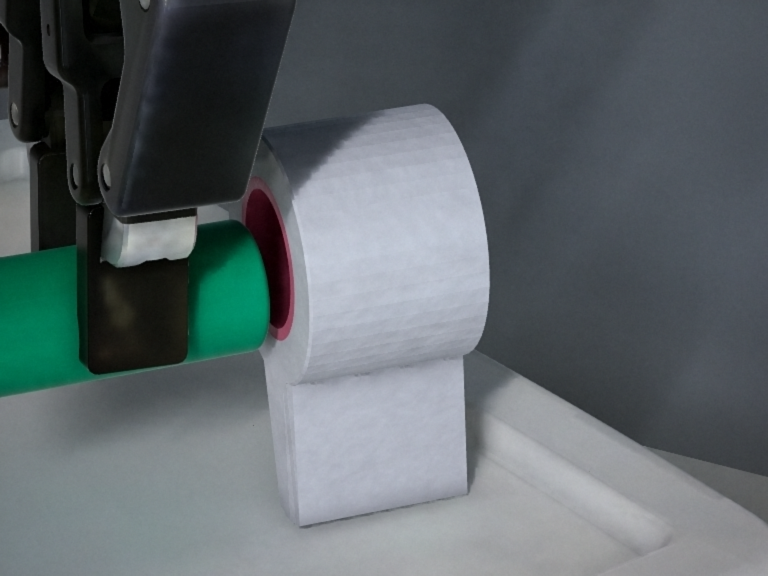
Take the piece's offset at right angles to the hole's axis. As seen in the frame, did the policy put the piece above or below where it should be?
Below

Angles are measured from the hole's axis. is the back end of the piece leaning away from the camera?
no

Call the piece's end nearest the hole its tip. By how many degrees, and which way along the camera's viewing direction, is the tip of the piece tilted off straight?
4° away from the camera

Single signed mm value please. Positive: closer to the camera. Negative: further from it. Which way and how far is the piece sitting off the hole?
-4.2
